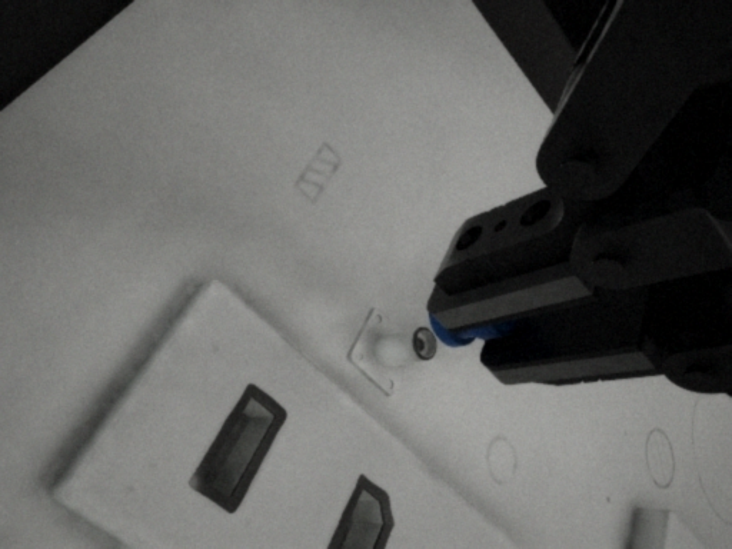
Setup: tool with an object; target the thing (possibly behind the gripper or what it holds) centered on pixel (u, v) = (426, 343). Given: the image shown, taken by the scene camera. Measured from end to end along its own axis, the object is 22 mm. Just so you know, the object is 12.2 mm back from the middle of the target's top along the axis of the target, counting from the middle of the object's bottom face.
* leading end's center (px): (449, 316)
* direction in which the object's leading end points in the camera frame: [-0.63, 0.22, 0.75]
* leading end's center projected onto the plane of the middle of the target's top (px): (412, 324)
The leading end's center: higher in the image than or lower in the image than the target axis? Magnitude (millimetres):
5.1 mm higher
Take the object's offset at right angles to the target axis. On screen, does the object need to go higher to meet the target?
No
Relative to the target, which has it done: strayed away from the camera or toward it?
toward
